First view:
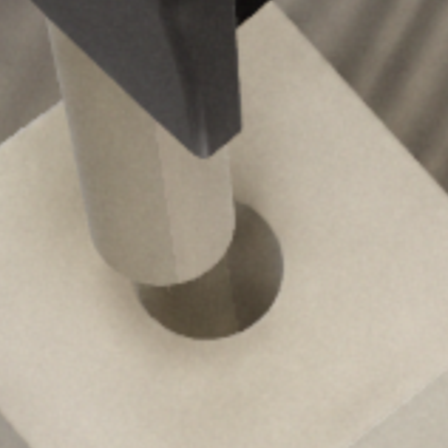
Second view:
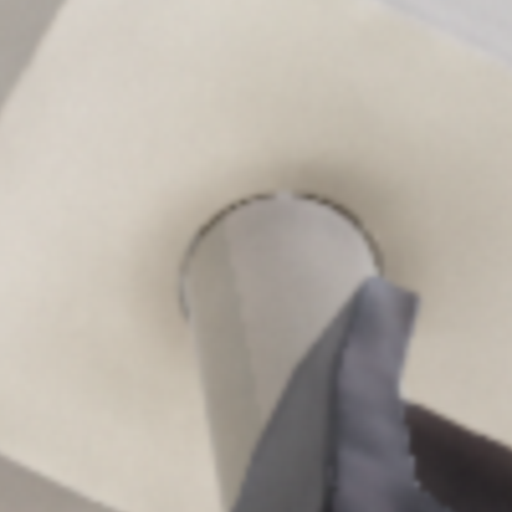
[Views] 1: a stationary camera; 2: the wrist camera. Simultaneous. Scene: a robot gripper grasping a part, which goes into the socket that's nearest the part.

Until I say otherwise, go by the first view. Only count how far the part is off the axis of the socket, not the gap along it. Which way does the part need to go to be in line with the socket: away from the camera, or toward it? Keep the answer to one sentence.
It needs to go toward the camera.

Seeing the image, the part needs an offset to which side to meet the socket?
The right

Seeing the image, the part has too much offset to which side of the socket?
The left

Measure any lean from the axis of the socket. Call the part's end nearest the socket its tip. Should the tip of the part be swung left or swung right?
It should be swung right.

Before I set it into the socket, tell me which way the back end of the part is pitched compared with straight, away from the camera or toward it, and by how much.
Away from the camera by 5°

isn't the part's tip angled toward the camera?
yes
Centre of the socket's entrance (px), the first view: [208, 266]
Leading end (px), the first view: [162, 225]
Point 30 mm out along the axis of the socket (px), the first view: [166, 37]
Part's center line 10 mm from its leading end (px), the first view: [149, 139]
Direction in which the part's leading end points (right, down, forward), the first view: [-0.13, 0.37, 0.92]
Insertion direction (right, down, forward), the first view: [-0.12, 0.28, 0.95]
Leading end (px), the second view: [279, 278]
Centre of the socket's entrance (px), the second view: [283, 284]
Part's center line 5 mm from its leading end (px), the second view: [289, 327]
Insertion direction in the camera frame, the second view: [0.01, -0.38, 0.93]
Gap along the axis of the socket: 4.3 mm
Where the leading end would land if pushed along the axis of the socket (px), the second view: [279, 235]
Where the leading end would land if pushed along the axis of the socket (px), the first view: [168, 254]

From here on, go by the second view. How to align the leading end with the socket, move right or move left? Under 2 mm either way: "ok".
ok
